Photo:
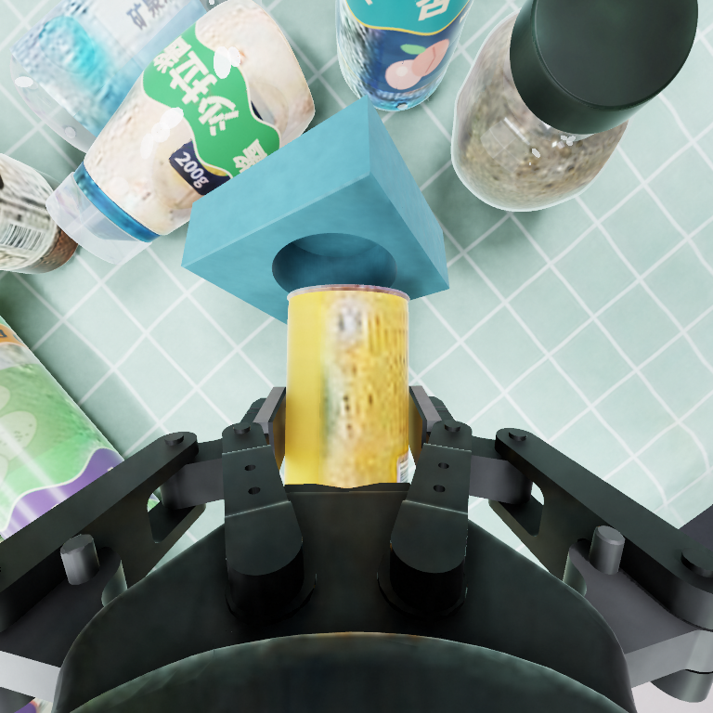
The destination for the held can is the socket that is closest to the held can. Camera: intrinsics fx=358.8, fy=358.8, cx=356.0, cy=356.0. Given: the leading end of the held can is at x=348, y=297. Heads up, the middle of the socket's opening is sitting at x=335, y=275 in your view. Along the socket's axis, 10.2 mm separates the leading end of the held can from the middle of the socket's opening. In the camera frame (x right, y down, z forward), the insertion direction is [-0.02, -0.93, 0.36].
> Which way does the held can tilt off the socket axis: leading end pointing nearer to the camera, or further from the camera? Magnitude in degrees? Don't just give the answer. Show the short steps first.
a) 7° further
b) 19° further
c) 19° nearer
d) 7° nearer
If it were straight, the held can would be seen about 60° from end-on
It's seen about 79° from end-on
Its back end leans 79 - 60 = 19° further from the camera, so its leading end points nearer to the camera
So: c
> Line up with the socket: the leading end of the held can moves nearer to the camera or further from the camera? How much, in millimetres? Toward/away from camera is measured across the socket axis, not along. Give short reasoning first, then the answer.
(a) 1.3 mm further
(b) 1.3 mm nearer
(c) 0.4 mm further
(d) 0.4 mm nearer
Leading end at x=348, y=297, socket at x=335, y=275
Gap along the axis ≈ 10.2 mm
Pushed straight in, it lands at x=348, y=276
Its miss has a component of 1.8 px further from the camera
Scale that way ≈ 1.34 px/mm
Offset = 1.8 / 1.34 = 1.3 mm
So: b
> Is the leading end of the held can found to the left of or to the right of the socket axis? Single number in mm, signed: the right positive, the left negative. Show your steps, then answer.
Leading end at x=348, y=297, socket at x=335, y=275
Gap along the axis ≈ 10.2 mm
Pushed straight in, it lands at x=348, y=276
Its miss has a component of 13.2 px to the right
Scale that way ≈ 2.37 px/mm
Offset = 13.2 / 2.37 = 5.6 mm
So: 5.6
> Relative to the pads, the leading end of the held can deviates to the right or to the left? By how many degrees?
Right, 1°
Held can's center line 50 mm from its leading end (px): x=347, y=418
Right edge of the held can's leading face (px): x=408, y=298
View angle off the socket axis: 56°
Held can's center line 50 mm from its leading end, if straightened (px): x=349, y=417
